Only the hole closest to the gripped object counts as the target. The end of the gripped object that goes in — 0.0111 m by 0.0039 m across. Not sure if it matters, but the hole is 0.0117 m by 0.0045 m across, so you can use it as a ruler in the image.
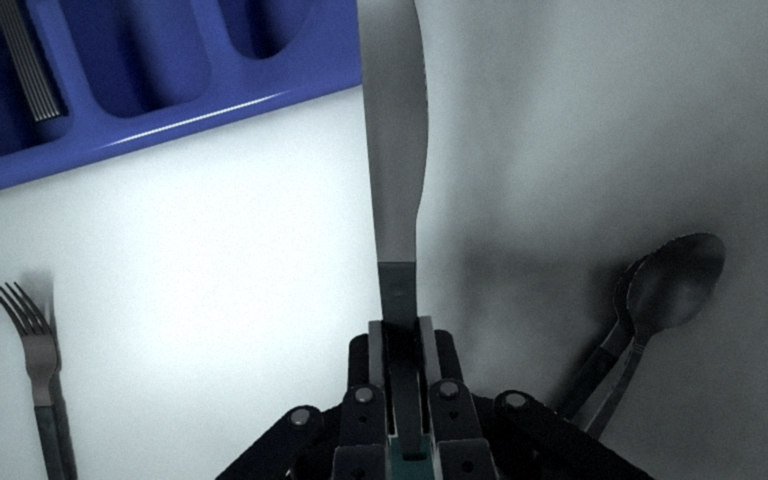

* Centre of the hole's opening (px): (414, 456)
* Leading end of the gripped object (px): (410, 450)
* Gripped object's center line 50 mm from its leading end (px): (405, 381)
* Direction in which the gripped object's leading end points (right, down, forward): [0.07, 0.82, 0.57]
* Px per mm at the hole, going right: 2.1
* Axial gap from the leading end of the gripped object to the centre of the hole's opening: 5.4 mm
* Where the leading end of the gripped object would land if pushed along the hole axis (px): (410, 455)
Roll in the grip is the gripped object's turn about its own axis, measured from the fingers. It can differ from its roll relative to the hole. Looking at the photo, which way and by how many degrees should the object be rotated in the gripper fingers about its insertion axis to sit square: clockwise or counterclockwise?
counterclockwise, 7°
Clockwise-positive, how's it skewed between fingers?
+7°
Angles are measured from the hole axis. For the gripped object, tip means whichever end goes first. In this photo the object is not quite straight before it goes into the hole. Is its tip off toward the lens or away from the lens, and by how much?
Toward the lens, 9°
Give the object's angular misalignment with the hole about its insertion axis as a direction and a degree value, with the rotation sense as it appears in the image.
clockwise 5 deg
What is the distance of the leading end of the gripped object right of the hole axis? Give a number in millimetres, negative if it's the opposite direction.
-1.8
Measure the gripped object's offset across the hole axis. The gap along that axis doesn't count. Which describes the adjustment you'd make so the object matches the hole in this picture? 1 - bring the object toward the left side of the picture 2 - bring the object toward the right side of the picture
2
